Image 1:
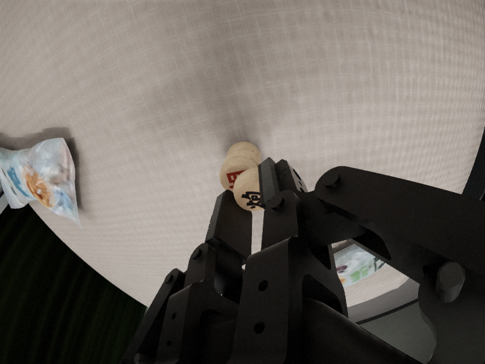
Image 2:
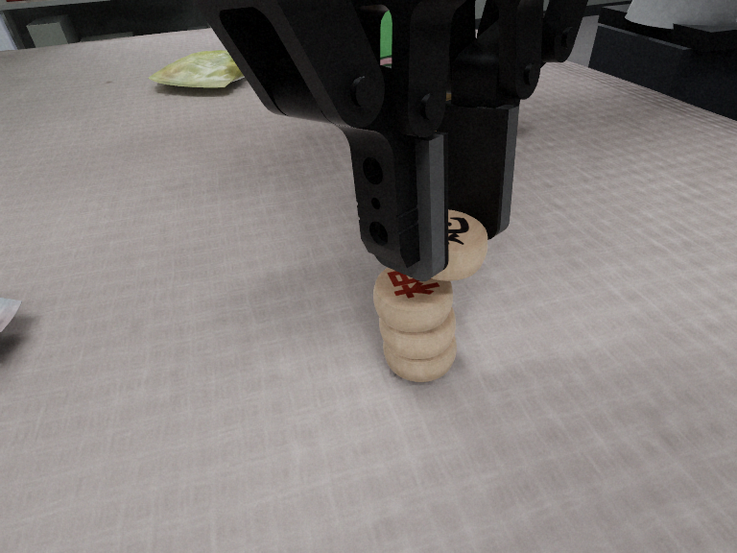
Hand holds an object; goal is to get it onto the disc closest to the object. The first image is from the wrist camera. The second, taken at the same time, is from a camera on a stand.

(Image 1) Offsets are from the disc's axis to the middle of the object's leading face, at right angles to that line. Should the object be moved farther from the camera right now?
Yes

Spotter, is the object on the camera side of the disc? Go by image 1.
Yes

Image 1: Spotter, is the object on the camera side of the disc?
Yes

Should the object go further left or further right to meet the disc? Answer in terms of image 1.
left

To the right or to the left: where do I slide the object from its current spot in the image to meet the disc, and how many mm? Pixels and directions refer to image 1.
To the left, 9 mm

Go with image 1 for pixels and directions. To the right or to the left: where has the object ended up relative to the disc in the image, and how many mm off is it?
To the right, 9 mm

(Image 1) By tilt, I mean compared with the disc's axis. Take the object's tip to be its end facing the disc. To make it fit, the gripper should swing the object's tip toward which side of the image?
Right
